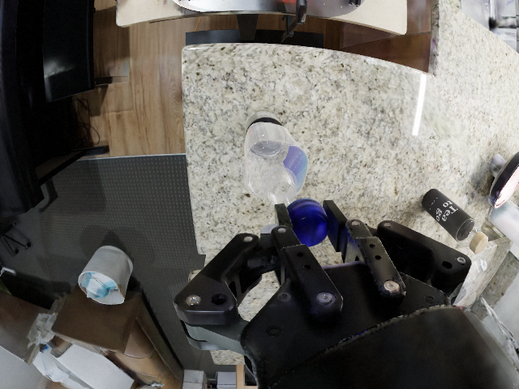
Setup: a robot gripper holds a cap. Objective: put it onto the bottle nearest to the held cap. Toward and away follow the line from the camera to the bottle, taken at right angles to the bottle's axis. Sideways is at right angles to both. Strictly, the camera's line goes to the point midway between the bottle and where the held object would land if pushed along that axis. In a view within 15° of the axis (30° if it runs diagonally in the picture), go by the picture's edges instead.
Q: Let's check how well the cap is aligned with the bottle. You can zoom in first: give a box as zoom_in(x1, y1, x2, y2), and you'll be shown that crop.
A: zoom_in(250, 160, 350, 260)
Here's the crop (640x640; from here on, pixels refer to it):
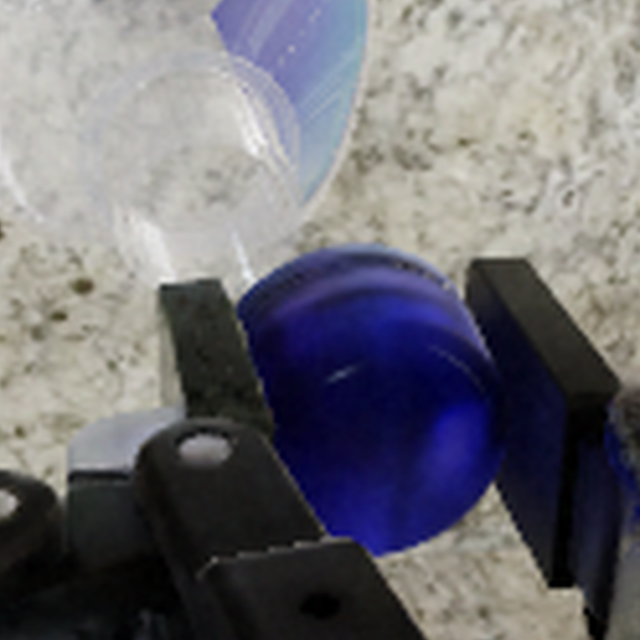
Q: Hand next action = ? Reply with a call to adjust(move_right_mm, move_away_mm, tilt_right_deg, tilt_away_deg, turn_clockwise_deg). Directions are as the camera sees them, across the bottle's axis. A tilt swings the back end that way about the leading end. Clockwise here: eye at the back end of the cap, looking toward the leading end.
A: adjust(-9.9, -4.3, 0, 0, 0)
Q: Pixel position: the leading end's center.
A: (344, 360)
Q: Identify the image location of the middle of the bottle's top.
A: (209, 219)
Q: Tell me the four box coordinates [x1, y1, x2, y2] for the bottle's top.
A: [113, 132, 304, 301]
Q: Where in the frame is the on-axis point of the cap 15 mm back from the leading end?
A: (372, 436)
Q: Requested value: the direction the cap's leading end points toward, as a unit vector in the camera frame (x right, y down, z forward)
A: [-0.05, -0.46, 0.89]
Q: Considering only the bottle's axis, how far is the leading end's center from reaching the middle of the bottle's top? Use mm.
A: 34.3 mm
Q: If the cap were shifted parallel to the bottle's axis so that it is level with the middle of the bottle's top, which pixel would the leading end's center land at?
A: (289, 221)
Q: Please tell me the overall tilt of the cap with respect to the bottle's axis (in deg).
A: 1
